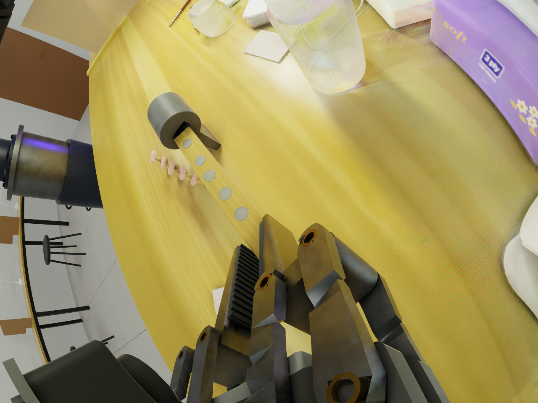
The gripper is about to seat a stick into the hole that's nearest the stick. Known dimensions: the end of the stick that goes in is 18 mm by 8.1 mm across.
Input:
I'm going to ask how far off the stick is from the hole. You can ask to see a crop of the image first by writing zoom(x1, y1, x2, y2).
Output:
zoom(140, 100, 240, 200)
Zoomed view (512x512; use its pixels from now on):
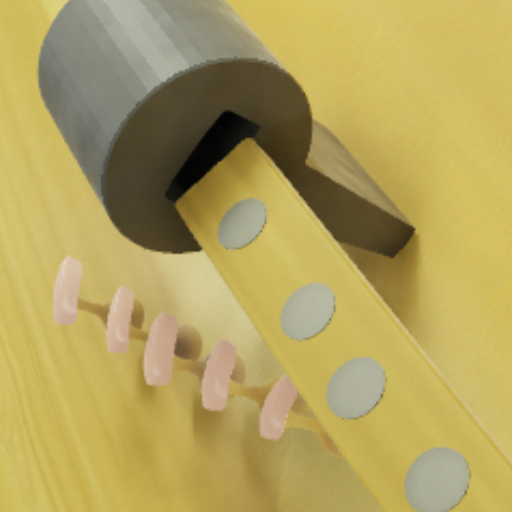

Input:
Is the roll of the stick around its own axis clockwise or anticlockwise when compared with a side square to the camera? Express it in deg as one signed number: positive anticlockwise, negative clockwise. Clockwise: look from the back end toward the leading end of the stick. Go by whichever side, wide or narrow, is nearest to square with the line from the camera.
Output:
8

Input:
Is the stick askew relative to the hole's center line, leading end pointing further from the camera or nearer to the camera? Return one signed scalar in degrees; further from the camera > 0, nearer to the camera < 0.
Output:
2

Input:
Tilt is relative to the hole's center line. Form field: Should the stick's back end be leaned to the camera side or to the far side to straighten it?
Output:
The back end should be leaned 2° to the far side.

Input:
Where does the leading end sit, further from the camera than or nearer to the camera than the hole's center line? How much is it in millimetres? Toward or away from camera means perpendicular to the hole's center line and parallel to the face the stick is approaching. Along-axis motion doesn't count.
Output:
further, 3 mm

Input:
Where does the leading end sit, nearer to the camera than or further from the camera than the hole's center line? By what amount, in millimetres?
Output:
further, 3 mm

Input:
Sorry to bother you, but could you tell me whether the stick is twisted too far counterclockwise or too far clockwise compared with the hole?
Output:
Clockwise

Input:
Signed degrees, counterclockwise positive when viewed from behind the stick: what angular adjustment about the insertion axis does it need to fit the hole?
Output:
+16

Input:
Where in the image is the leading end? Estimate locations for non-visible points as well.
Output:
(221, 180)

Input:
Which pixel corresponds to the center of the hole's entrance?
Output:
(211, 161)

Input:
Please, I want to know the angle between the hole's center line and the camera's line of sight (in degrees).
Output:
41 degrees

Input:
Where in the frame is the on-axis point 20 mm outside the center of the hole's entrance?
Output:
(257, 224)

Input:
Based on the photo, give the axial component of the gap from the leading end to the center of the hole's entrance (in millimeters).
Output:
2 mm

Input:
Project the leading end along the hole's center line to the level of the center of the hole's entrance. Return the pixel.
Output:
(216, 173)

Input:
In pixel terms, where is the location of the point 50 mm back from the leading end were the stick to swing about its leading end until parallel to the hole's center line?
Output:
(351, 357)

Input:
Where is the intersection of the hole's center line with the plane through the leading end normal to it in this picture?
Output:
(216, 167)
